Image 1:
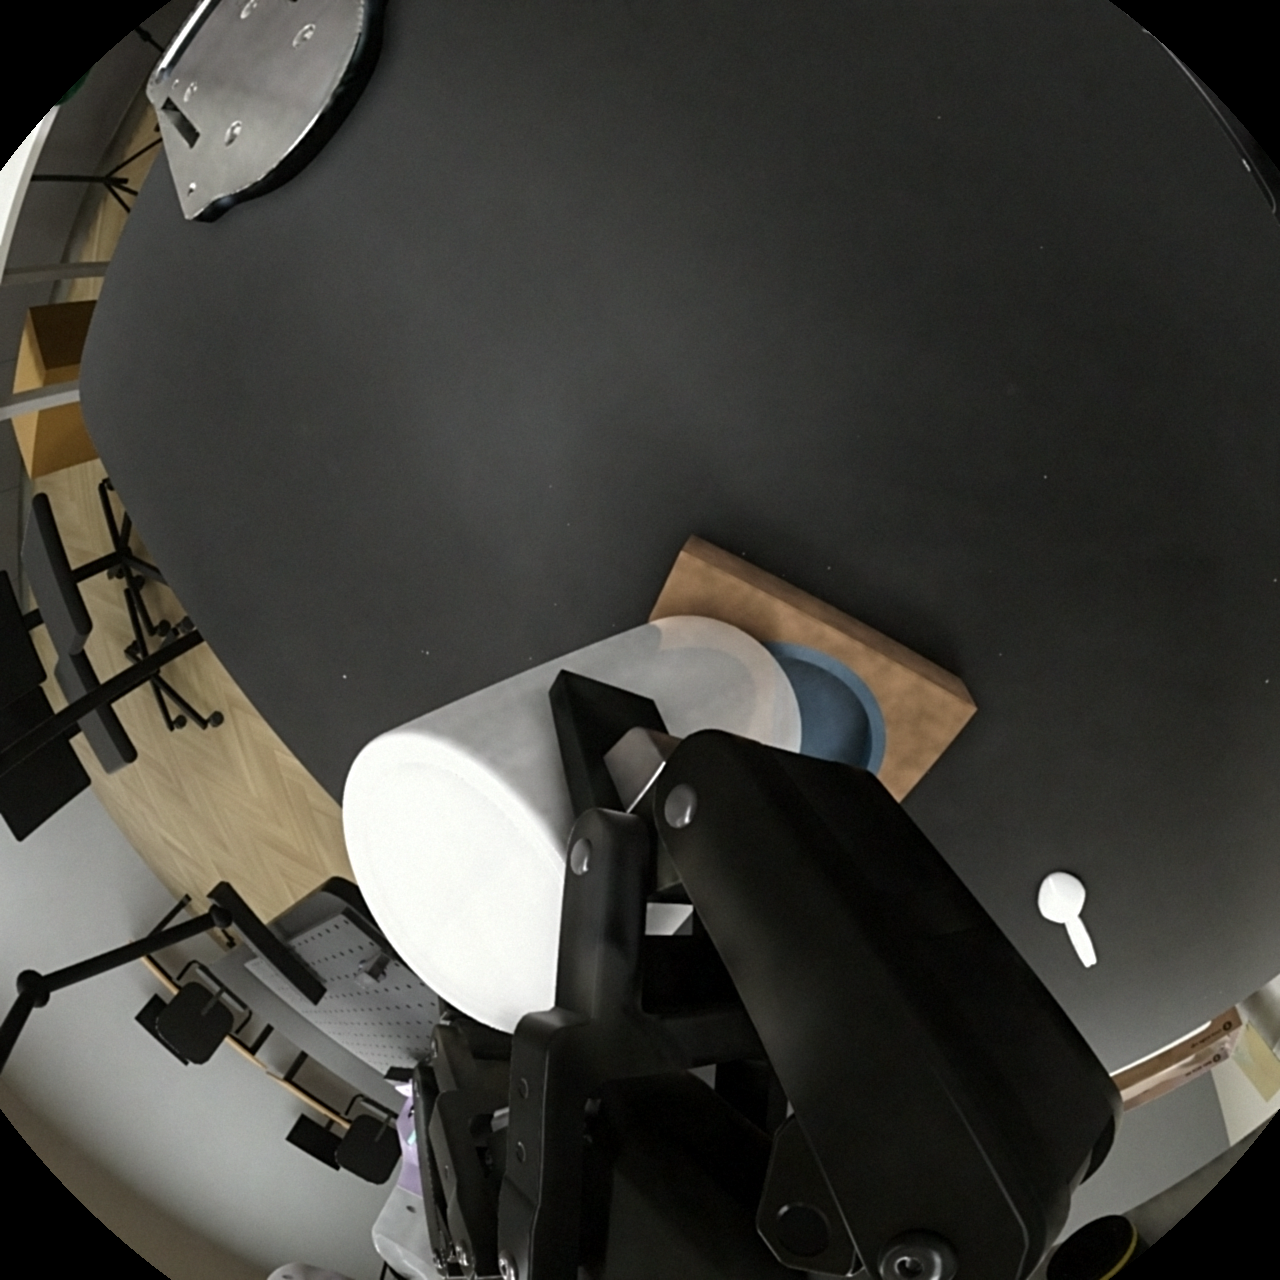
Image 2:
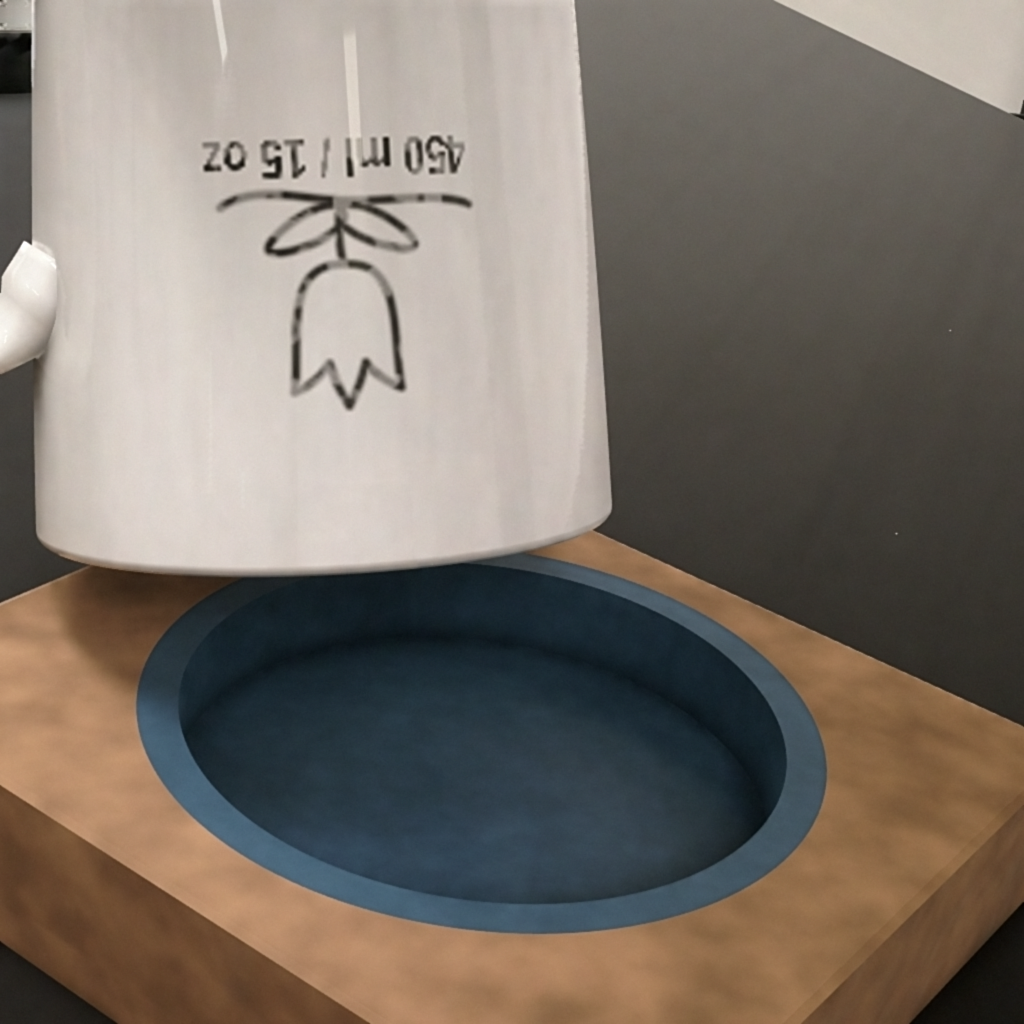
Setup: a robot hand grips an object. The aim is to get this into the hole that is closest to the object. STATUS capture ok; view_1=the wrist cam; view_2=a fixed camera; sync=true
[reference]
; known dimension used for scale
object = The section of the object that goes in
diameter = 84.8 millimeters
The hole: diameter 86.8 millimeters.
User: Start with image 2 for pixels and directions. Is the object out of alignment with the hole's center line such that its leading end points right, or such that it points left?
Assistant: Right
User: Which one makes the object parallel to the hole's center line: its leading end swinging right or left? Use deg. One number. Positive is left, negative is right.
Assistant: 9
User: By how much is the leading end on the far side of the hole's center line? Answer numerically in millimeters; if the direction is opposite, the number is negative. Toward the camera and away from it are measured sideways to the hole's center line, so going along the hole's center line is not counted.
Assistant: 23.8
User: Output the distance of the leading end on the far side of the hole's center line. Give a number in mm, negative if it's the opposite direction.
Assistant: 23.8
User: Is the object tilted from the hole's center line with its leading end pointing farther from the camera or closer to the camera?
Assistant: Closer
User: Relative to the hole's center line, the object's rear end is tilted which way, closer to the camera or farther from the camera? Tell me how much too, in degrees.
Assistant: Farther, 17 degrees
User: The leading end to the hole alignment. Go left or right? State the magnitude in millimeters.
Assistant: Right, 26.0 mm
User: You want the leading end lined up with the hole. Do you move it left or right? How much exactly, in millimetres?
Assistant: Right, 26.0 mm
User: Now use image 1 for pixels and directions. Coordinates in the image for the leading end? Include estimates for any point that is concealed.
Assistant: [691, 726]
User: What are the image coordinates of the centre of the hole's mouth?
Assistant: [768, 750]
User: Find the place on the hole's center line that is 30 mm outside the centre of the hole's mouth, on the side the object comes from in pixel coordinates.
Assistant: [764, 796]
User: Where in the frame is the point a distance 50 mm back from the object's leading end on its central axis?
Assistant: [631, 772]
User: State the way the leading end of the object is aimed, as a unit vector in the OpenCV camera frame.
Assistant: [0.44, -0.13, 0.89]
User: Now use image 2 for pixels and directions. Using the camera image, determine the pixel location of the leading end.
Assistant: [328, 522]
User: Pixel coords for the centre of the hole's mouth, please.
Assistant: [485, 711]
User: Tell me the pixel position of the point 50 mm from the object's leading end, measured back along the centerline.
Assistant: [312, 183]
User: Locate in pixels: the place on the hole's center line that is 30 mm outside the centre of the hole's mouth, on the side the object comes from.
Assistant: [511, 527]
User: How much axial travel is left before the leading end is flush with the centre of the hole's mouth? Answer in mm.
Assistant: 14.8 mm
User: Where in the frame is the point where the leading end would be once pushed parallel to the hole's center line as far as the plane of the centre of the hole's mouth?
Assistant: [319, 607]
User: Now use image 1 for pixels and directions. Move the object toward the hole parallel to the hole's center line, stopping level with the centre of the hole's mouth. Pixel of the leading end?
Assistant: [697, 706]
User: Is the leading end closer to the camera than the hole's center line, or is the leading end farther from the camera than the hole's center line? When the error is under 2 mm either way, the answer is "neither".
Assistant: Closer
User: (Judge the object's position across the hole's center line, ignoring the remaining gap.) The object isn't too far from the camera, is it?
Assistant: No, it isn't.
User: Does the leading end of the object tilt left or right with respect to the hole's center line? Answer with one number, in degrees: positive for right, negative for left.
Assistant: 13
